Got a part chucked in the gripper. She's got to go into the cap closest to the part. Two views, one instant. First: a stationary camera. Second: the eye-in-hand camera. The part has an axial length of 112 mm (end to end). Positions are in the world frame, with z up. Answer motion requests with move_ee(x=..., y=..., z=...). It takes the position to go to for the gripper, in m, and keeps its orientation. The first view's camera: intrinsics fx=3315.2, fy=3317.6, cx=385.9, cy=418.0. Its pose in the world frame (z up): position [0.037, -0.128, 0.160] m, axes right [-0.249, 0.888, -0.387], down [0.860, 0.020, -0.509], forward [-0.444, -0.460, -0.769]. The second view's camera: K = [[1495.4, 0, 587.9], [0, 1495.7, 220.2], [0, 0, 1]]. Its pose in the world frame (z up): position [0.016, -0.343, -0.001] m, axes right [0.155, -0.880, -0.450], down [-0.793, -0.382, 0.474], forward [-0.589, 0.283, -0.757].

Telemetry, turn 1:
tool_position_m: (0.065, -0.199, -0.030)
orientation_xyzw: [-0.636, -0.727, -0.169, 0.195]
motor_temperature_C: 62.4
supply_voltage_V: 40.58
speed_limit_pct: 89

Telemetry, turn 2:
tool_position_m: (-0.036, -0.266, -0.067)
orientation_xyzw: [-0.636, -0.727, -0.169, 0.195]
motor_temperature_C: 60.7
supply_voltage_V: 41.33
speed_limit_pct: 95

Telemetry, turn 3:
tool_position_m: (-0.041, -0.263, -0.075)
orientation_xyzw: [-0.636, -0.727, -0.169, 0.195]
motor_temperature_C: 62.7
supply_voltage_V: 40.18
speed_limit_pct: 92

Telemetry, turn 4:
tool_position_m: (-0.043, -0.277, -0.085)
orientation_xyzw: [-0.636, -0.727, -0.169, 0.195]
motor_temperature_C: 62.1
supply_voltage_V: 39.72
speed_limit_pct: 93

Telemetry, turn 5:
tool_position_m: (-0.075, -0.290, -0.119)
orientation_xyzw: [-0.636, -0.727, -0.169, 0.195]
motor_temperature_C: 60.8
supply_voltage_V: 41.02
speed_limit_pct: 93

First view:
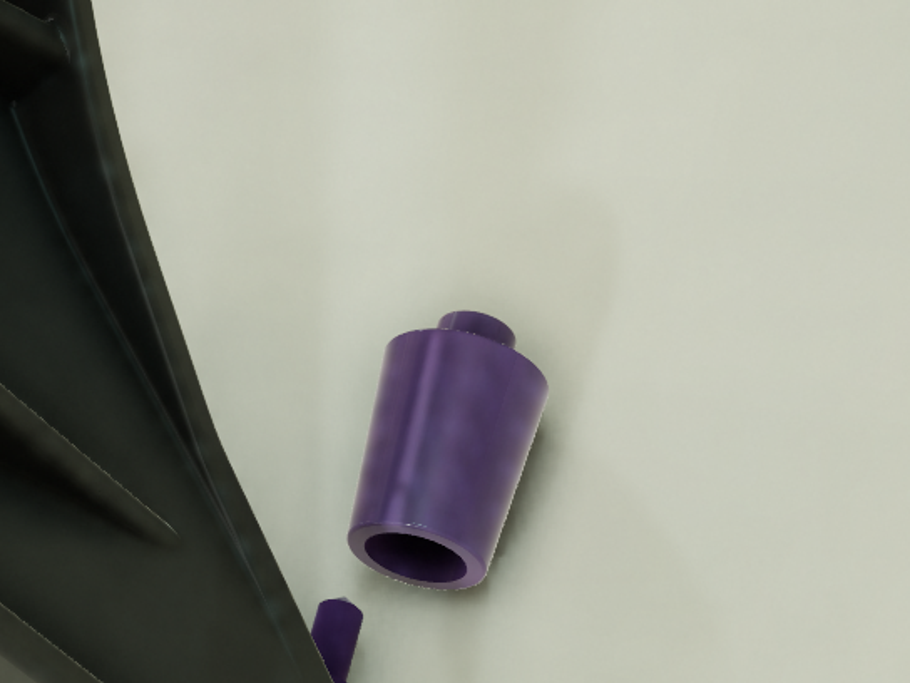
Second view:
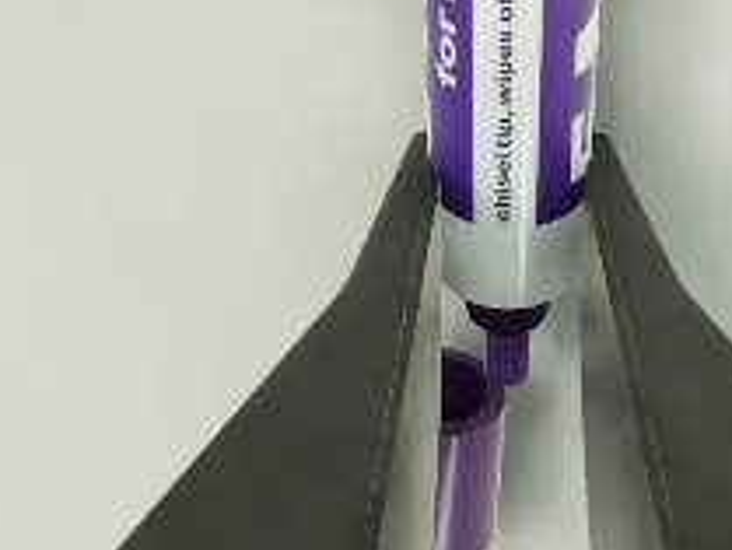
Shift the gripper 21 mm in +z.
move_ee(x=-0.075, y=-0.290, z=-0.098)
